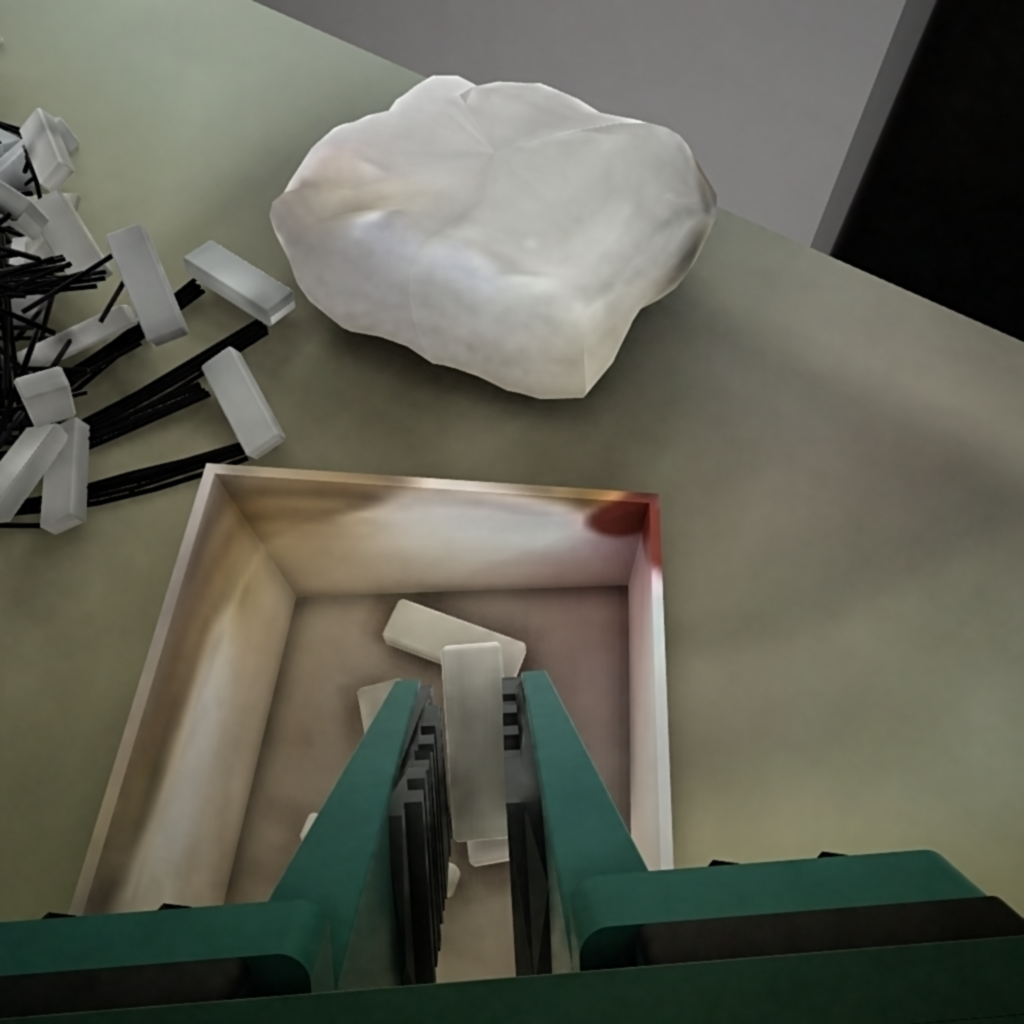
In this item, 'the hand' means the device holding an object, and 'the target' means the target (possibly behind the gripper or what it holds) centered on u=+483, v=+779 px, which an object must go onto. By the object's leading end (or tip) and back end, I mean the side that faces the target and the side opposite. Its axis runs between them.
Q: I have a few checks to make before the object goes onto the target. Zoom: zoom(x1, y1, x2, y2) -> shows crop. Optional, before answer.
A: zoom(380, 610, 740, 970)
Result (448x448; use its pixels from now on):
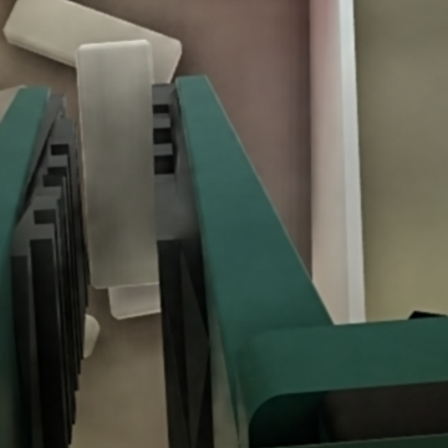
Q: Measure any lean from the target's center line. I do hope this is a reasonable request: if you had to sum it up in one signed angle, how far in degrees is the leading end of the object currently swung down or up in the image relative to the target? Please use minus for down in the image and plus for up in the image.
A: +22°
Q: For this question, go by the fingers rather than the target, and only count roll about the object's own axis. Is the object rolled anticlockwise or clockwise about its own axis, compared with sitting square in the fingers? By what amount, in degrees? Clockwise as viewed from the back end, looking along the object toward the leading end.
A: 1 deg anticlockwise
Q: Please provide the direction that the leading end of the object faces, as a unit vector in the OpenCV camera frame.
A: [-0.01, 0.12, 0.99]
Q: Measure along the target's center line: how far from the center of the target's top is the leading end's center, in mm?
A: Can't tell exactly from nearly end-on: probably 28 to 47 mm. A look from the side would settle it.
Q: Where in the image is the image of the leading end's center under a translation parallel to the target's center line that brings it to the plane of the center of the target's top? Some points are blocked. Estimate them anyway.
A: (134, 205)
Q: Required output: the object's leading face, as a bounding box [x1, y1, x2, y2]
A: [77, 39, 168, 279]
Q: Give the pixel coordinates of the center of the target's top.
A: (129, 210)
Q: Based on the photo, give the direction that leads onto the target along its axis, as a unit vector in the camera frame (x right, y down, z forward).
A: [0.02, 0.48, 0.88]
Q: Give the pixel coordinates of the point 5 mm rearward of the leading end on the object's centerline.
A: (121, 163)
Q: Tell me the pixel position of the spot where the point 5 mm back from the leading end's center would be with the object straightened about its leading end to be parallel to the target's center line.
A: (120, 148)
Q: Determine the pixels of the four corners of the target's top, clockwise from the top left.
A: (87, 122), (146, 112), (175, 306), (110, 318)
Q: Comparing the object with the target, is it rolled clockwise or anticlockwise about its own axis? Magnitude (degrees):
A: 5 deg clockwise
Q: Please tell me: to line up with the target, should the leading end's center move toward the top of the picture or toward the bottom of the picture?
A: down
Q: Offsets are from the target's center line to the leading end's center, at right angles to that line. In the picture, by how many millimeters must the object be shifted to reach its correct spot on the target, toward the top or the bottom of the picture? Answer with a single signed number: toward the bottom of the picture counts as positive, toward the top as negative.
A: +0.9 mm
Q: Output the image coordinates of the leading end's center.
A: (122, 157)
